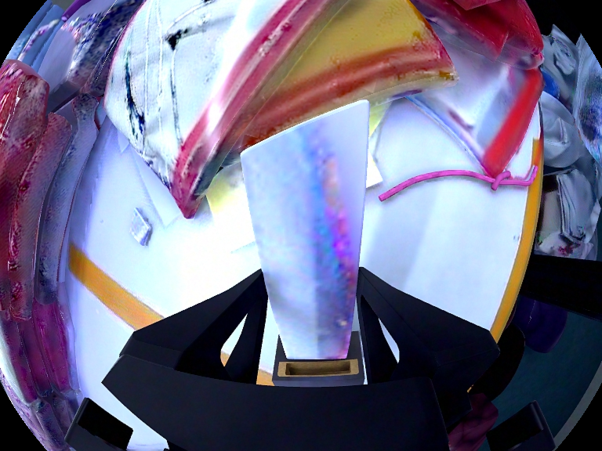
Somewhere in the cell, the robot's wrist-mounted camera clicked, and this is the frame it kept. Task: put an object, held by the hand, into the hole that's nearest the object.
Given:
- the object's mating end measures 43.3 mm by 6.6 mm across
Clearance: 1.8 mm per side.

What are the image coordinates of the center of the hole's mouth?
(317, 368)
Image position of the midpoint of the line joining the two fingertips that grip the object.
(311, 278)
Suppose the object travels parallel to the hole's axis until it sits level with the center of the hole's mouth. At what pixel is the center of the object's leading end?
(317, 361)
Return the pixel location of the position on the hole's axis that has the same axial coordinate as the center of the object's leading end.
(317, 364)
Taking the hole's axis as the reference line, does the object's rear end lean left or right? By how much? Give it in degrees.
4 degrees right
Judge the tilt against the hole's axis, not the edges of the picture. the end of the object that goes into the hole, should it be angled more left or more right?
right
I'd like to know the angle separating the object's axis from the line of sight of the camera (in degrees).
29
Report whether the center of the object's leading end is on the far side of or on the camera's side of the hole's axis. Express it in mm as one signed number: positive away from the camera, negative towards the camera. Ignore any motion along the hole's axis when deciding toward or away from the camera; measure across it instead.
6.8
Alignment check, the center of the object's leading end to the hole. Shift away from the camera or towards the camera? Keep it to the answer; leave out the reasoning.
towards
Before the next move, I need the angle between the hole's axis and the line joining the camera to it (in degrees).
26
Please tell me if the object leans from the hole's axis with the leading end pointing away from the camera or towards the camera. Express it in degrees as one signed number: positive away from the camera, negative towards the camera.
0
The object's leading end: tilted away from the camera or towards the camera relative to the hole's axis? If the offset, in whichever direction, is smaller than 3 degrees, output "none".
none
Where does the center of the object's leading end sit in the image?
(316, 355)
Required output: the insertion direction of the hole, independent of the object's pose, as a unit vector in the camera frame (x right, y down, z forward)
[0.12, 0.87, 0.48]
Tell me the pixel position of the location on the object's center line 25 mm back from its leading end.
(316, 337)
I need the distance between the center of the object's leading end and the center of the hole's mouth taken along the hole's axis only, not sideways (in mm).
8.3
